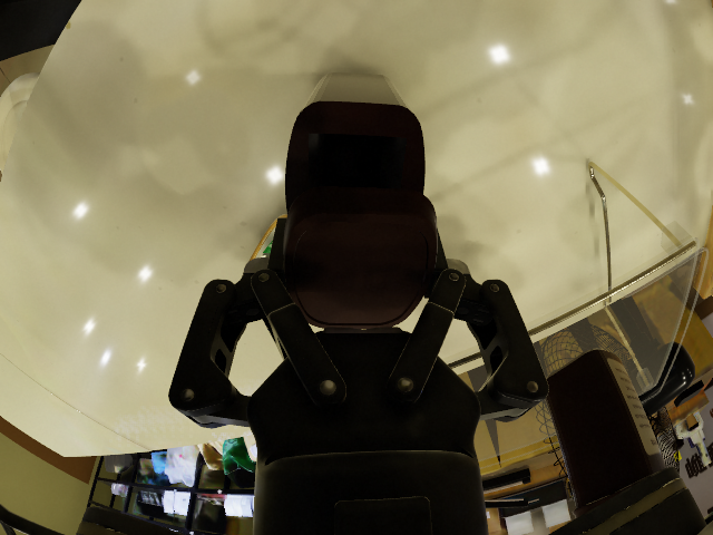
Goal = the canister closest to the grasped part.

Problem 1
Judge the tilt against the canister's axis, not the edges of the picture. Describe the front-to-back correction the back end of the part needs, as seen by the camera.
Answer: Leaning toward the camera
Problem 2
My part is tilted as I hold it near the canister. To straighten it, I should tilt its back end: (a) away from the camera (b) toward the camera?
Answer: b
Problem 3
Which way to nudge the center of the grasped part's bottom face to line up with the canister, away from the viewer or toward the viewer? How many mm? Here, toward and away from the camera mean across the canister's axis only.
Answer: toward, 28.8 mm
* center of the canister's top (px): [354, 198]
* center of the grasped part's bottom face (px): [357, 264]
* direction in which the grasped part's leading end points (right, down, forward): [-0.03, -0.81, 0.59]
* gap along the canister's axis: 13.1 mm
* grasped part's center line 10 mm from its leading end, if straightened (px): [358, 277]
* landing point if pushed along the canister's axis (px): [357, 247]
